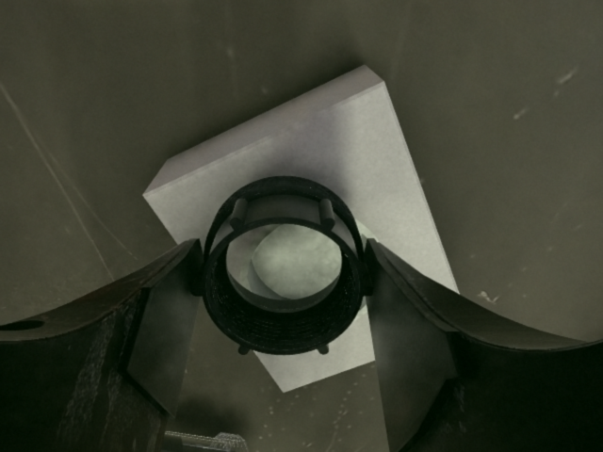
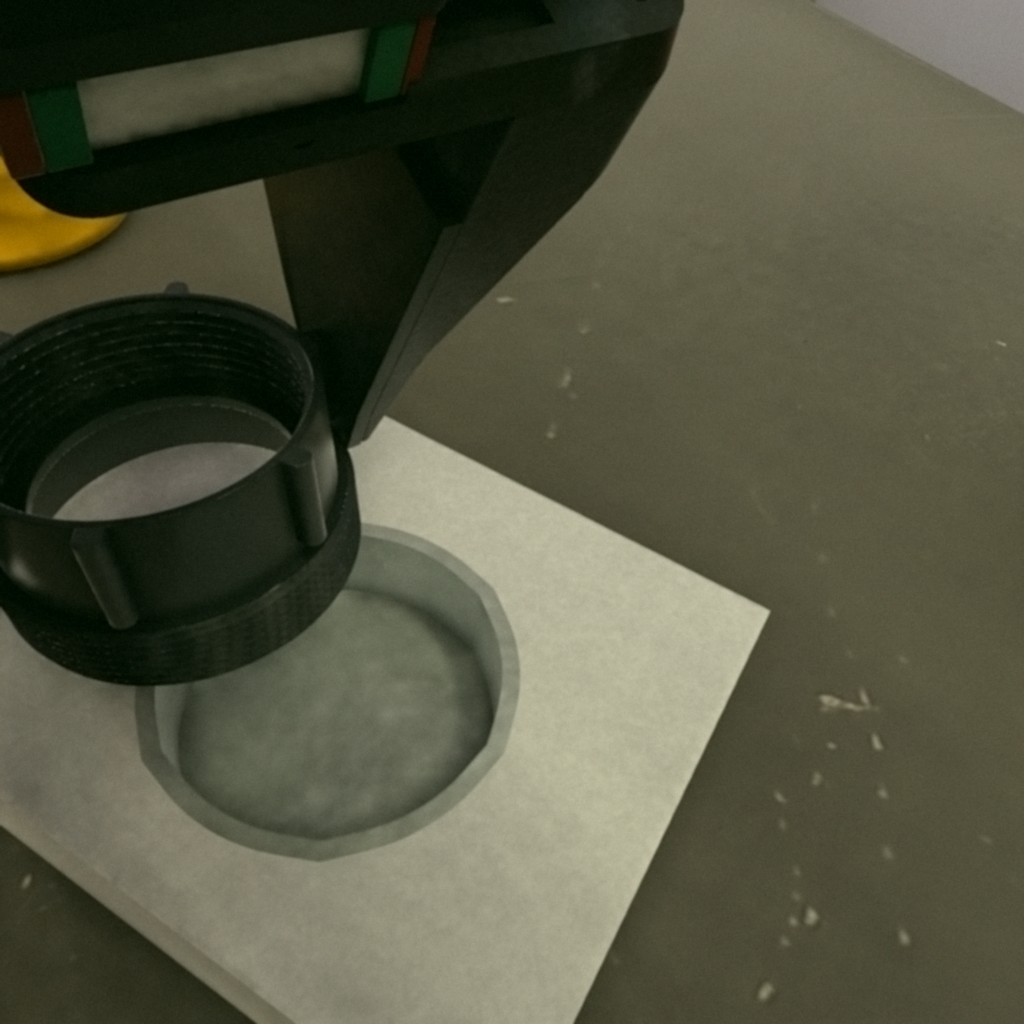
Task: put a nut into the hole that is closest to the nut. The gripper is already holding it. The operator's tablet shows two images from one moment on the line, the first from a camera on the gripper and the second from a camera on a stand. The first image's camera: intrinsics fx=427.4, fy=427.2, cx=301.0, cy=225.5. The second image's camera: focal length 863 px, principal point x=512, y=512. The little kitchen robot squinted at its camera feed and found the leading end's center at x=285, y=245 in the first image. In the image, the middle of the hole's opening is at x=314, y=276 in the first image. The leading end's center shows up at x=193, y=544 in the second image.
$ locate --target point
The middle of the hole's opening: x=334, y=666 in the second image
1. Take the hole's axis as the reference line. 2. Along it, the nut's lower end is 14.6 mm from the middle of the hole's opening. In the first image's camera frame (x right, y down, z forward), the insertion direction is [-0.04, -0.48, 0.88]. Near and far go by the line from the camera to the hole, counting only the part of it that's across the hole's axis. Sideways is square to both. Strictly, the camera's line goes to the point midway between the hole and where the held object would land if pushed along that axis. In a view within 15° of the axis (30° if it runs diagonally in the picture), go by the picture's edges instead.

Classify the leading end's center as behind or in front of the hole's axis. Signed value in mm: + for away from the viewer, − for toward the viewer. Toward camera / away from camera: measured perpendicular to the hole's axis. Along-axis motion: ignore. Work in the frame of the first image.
-25.5
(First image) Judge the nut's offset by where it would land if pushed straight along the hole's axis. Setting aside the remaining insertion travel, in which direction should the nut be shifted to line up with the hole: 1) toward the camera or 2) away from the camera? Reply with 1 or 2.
2
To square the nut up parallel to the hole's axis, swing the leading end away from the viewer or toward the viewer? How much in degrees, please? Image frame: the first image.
4° toward
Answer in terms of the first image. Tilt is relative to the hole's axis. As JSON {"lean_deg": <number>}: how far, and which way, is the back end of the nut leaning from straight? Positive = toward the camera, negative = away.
{"lean_deg": 4}
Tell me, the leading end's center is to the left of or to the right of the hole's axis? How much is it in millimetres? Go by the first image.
11.0 mm left
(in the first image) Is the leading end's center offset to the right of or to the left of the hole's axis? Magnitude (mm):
11.0 mm left
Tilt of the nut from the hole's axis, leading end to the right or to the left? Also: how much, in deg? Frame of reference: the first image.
1° right
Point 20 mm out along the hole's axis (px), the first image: x=317, y=305
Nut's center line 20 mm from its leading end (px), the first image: x=284, y=272
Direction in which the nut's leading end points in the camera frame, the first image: [-0.02, -0.41, 0.91]
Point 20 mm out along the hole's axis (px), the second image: x=326, y=600
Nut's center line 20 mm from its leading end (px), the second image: x=162, y=456
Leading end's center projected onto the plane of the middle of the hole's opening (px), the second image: x=208, y=594
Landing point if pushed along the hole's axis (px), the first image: x=285, y=227
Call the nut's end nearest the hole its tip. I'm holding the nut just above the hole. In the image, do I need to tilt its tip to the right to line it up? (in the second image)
No
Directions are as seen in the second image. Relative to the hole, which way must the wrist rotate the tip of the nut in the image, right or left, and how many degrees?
Left, 2 degrees
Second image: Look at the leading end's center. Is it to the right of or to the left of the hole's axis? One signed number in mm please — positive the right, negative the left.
-18.1
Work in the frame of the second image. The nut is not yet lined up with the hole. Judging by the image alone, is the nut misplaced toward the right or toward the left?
Toward the left
